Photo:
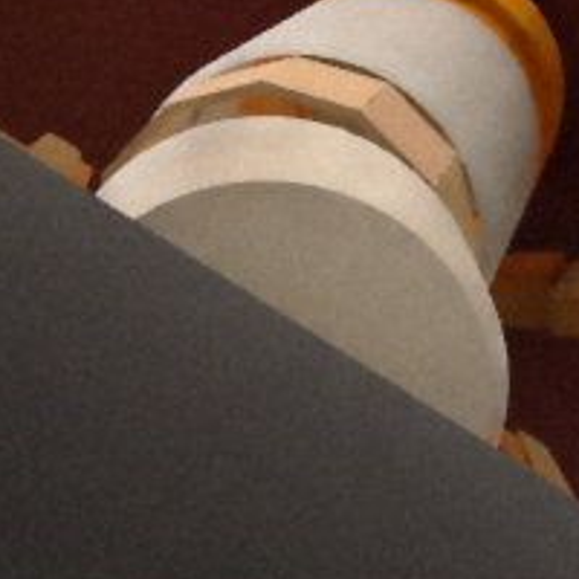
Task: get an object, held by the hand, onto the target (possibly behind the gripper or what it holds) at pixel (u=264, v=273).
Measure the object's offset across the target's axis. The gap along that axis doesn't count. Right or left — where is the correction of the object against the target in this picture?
Left
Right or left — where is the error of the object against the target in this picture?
Right
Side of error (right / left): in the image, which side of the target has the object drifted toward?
Right
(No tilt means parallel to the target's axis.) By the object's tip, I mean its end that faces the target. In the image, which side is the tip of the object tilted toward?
Left
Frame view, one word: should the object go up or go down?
up
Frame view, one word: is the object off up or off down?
down
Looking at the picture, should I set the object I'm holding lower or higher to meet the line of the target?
higher
